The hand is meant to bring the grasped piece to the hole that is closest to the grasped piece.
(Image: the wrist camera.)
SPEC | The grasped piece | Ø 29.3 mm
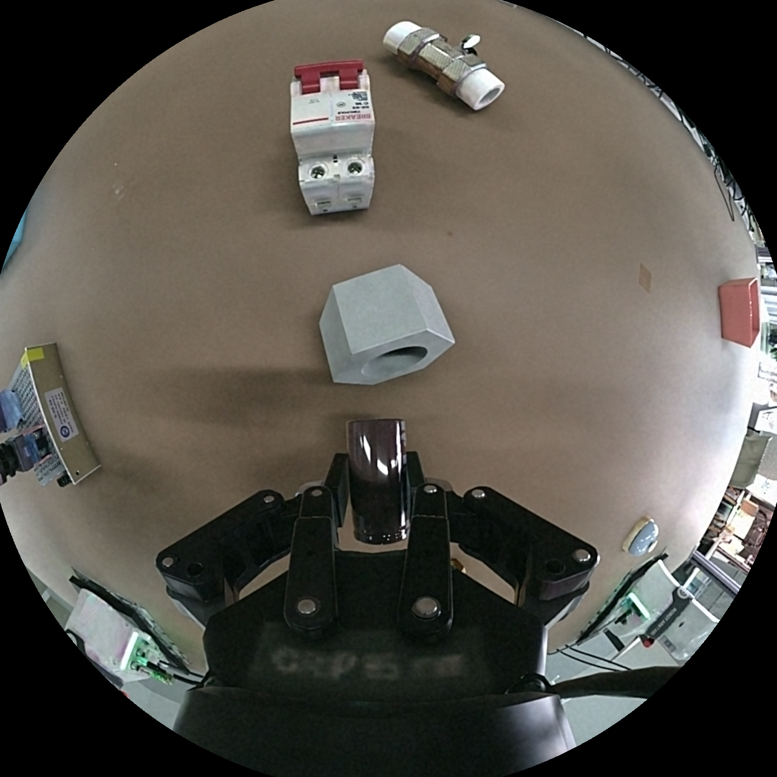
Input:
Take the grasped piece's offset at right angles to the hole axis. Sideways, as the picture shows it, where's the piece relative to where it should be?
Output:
Too far left
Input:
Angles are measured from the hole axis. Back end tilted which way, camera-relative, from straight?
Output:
Away from the camera.
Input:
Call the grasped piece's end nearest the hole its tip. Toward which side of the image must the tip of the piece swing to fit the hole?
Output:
Left
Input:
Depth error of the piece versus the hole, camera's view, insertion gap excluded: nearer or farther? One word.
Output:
farther
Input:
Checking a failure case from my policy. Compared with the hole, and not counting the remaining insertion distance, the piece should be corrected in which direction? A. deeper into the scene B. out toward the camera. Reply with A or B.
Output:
B
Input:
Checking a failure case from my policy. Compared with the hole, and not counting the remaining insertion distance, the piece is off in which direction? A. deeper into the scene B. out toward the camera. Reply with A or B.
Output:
A
